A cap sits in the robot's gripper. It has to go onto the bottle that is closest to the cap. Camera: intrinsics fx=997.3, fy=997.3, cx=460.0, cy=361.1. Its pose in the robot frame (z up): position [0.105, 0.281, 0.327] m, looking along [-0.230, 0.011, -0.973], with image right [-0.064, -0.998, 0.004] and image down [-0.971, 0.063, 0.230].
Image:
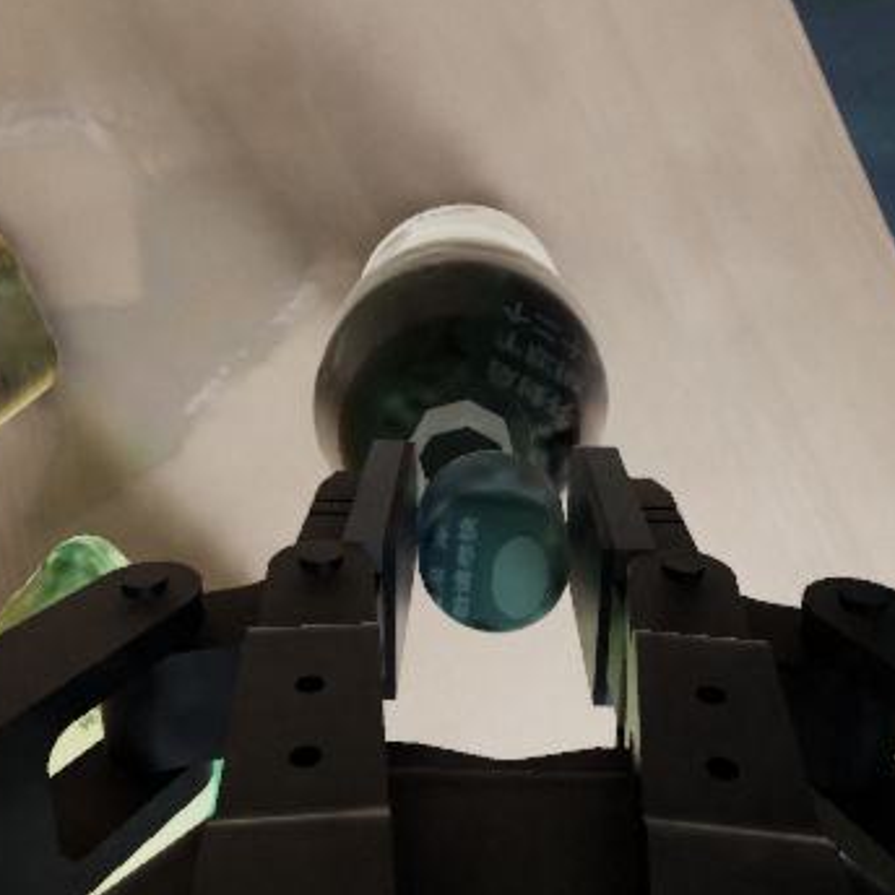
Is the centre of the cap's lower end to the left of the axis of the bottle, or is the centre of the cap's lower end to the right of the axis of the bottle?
right
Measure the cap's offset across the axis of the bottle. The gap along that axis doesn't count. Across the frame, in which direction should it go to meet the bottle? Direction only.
left
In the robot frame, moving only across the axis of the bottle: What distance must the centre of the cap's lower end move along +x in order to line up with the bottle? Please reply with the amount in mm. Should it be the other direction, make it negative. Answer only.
3.3
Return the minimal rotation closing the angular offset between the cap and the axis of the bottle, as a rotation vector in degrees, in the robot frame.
[1, 4, 0]
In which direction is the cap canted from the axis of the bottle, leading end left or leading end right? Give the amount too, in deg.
0°
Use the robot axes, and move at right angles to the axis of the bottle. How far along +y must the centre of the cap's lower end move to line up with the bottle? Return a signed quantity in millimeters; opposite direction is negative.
4.6
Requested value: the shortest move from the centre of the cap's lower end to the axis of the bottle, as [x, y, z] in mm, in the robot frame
[3.3, 4.6, 0.0]
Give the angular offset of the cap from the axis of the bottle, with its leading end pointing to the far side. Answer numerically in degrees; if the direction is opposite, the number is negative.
-4
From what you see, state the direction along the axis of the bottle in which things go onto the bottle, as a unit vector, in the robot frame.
[0.00, 0.00, -1.00]
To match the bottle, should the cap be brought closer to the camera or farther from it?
Closer
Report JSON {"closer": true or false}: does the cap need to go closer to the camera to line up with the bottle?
{"closer": true}
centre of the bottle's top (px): [461, 472]
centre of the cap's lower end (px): [491, 519]
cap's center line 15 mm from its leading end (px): [494, 566]
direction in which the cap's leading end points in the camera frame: [0.00, -0.30, 0.95]
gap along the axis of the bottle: 13.9 mm
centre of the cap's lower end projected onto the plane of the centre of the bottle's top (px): [488, 489]
